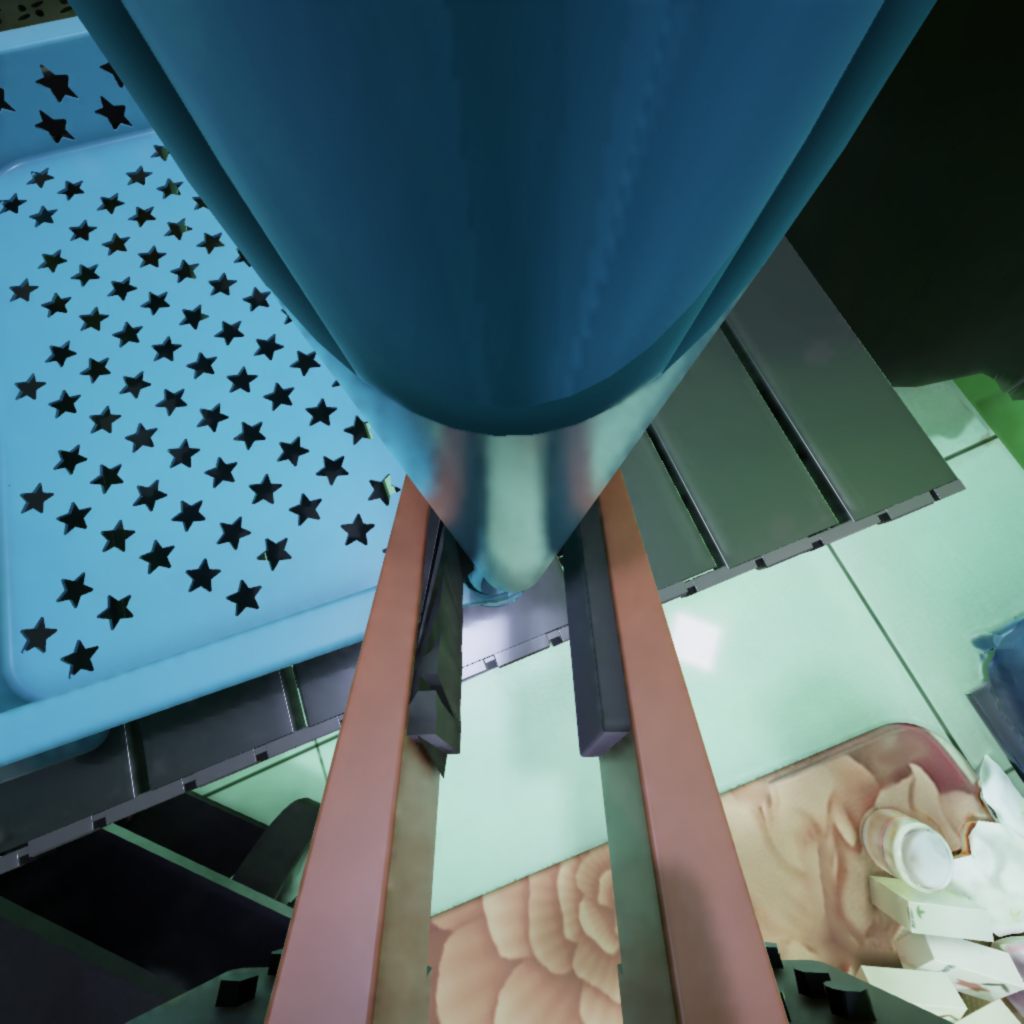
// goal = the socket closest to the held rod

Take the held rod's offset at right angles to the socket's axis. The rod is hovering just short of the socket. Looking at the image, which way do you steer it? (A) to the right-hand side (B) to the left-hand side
B
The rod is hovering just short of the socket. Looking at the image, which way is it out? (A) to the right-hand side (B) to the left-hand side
A
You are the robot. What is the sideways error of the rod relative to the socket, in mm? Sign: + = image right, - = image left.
+5.8 mm
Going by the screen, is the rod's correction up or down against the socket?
The correction is up on the screen.
